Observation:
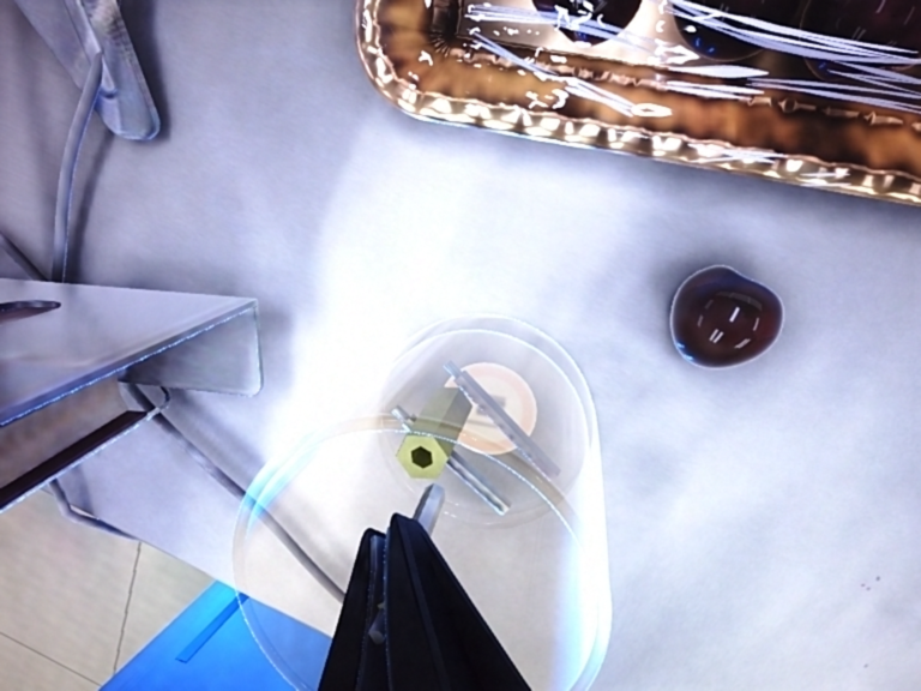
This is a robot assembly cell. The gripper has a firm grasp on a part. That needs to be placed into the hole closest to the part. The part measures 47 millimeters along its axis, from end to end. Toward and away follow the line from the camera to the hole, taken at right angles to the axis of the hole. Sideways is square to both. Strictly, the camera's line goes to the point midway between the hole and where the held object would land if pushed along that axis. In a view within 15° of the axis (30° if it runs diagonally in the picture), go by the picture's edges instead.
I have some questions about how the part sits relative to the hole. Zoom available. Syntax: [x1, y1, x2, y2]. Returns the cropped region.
[400, 430, 540, 570]
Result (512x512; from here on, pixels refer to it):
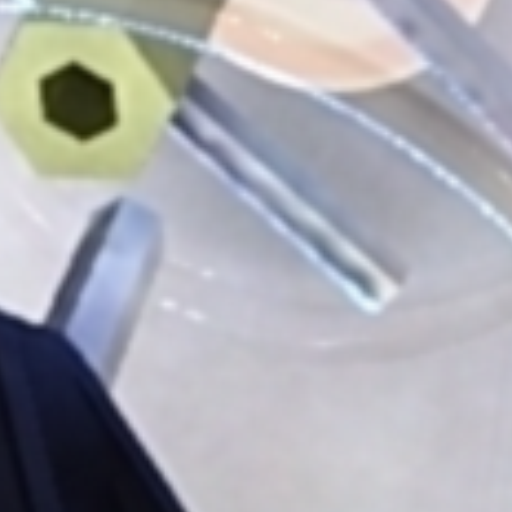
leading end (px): [129, 230]
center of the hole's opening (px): [78, 102]
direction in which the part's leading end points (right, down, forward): [0.19, -0.32, 0.93]
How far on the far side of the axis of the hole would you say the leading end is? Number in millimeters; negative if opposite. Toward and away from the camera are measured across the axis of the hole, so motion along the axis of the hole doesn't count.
0.5
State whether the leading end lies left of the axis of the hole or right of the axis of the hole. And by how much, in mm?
7.3 mm right
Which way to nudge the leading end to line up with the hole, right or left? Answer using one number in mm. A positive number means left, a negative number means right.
7.3
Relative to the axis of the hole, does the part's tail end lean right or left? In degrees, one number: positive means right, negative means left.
1
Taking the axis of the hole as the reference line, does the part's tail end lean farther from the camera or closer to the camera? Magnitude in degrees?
1° farther
